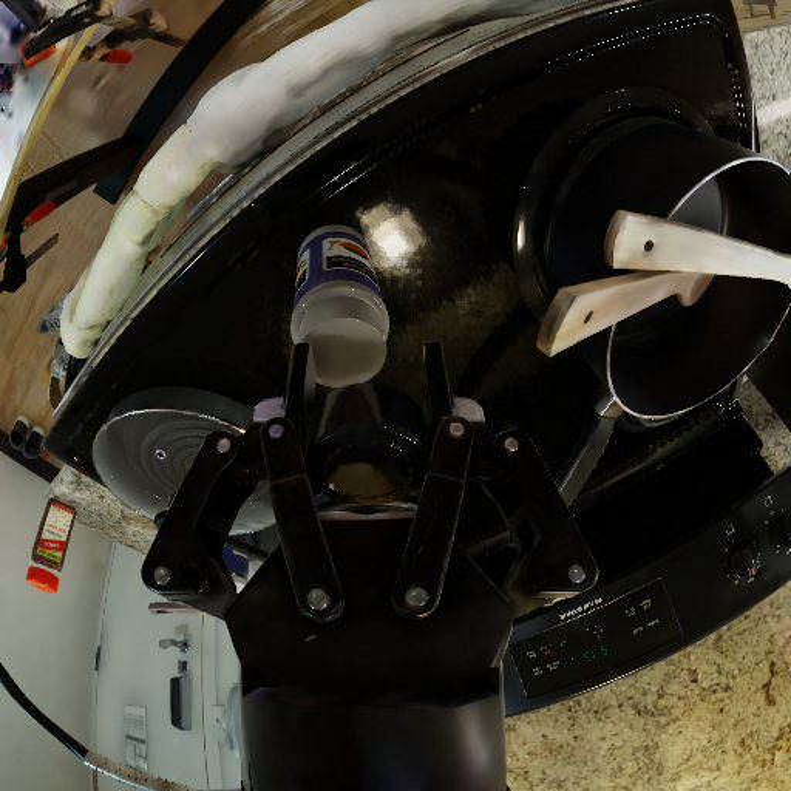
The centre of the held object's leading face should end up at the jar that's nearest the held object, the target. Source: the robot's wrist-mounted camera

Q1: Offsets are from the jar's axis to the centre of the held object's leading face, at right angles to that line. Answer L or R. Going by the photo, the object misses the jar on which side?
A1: R
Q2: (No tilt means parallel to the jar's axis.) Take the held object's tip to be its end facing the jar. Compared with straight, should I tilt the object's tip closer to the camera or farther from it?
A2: Closer to the camera.
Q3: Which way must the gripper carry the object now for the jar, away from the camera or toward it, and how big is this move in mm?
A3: Toward the camera, 7.6 mm.
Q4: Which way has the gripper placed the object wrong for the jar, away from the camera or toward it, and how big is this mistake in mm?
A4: Away from the camera, 7.6 mm.
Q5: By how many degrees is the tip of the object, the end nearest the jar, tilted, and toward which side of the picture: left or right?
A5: 5° to the right
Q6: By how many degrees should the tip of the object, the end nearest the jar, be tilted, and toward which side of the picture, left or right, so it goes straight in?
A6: 5° to the left
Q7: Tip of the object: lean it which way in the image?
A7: Left
